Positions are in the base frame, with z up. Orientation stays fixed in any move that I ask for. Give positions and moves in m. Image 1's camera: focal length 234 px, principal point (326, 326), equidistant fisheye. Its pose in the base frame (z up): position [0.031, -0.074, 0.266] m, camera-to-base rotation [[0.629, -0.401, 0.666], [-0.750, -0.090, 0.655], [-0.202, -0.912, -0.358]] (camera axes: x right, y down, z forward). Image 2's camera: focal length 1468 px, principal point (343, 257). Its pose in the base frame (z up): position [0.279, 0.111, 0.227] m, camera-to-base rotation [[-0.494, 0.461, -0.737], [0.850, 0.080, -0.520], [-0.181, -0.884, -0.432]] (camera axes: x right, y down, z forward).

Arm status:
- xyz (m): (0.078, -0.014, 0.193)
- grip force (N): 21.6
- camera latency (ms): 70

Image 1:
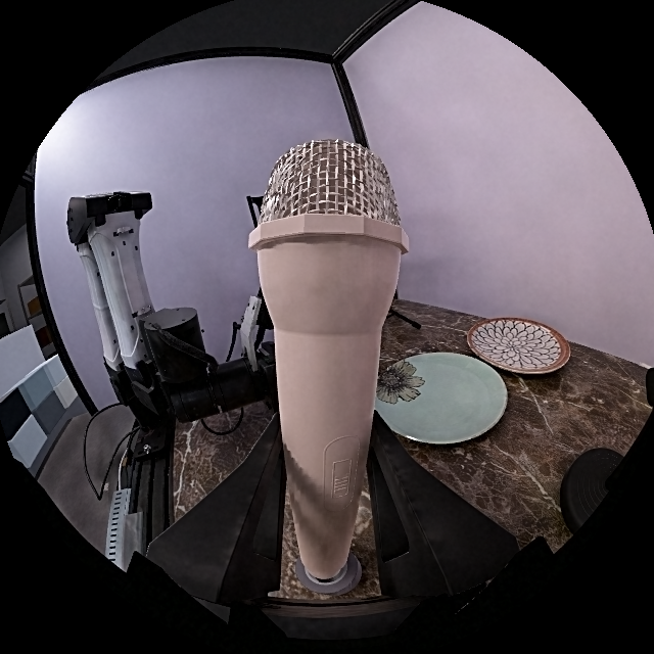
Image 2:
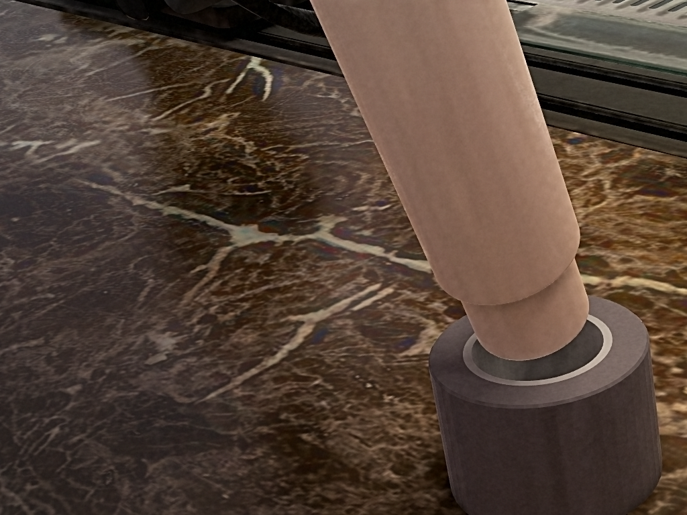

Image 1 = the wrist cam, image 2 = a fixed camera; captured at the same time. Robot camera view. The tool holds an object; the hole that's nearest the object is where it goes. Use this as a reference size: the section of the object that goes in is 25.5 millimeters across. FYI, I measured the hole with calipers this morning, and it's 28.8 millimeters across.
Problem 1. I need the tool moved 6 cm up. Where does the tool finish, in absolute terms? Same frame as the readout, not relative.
(0.078, -0.014, 0.253)
